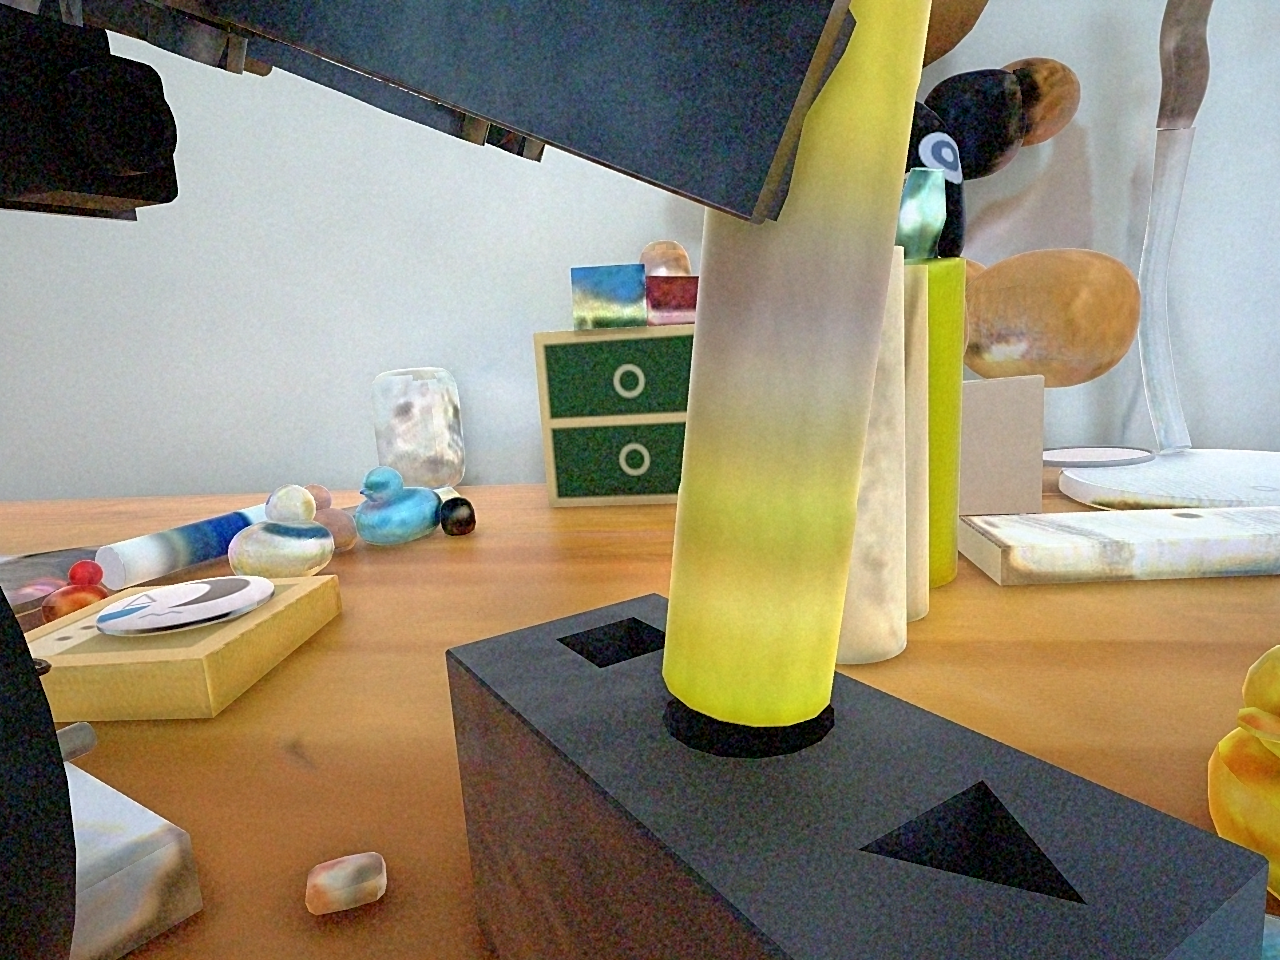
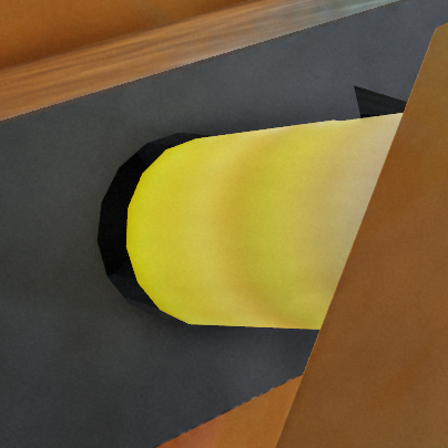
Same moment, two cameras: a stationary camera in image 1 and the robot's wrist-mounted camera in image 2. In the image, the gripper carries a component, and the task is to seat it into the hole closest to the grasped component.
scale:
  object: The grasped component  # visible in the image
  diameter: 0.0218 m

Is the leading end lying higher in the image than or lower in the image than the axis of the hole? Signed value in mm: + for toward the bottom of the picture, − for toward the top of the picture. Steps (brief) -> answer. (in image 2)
Leading end at (206, 231), hole at (186, 226)
Gap along the axis ≈ 4.4 mm
Pushed straight in, it lands at (187, 227)
Its miss has a component of 1.3 px toward the bottom of the picture
Scale that way ≈ 8.26 px/mm
Offset = 1.3 / 8.26 = 0.2 mm
Answer: 0.2
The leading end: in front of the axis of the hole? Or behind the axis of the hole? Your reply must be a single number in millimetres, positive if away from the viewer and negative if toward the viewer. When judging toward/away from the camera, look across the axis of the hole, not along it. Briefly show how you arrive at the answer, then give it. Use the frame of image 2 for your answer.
Image 2: leading end at (206, 231), hole at (186, 226)
Image 1: leading end at (745, 683), hole at (747, 713)
Let g be the gap along the axis, d the offset away from image 2's camera, and s the offset downward in image 2
s ≈ 0.2 mm
In image 2 it looks 2.4 mm out along the axis: 0.48 g + 0.88 d = 2.4
In image 1 it looks 3.8 mm out along the axis: 0.89 g - 0.45 d - 0.07 s = 3.8
Solving: g = 4.4 mm, d = 0.3 mm
Answer: 0.3
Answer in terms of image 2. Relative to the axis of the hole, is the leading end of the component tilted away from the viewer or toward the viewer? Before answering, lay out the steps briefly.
Leading end at (206, 231)
20 mm back along its center line: (312, 226)
If it were straight, that would be at (297, 250)
The difference has a component of 10.4 px away from the viewer
At about 7.73 px/mm, that's 10.4 / 7.73 = 1.3 mm
Its tail end leans asin(1.3 / 20) = 4° that way, so its leading end points toward the viewer
Answer: Toward
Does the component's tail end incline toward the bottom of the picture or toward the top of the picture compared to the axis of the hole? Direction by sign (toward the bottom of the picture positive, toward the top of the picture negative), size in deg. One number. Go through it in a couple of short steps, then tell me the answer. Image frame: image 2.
Leading end at (206, 231)
20 mm back along its center line: (312, 226)
If it were straight, that would be at (297, 250)
The difference has a component of 25.9 px toward the top of the picture
At about 9.31 px/mm, that's 25.9 / 9.31 = 2.8 mm
Its tail end leans asin(2.8 / 20) = 8° that way, so its leading end points toward the bottom of the picture
Answer: -8
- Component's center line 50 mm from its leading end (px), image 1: (790, 299)
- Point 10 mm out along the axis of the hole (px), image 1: (744, 643)
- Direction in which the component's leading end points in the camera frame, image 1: [-0.07, 0.97, 0.24]
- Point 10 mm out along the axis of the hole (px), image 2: (228, 234)
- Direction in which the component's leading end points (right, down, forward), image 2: [-0.71, 0.08, 0.70]
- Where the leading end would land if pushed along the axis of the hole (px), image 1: (746, 714)
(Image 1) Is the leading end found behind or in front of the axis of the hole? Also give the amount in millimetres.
In front, 0.3 mm
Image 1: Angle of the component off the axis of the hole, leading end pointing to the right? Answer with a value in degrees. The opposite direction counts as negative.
-9
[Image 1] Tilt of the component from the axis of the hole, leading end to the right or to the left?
Left
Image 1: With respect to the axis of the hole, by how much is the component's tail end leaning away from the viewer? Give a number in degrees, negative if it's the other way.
-3
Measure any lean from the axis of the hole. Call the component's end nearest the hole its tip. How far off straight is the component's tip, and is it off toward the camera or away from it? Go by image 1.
3°, away from the camera
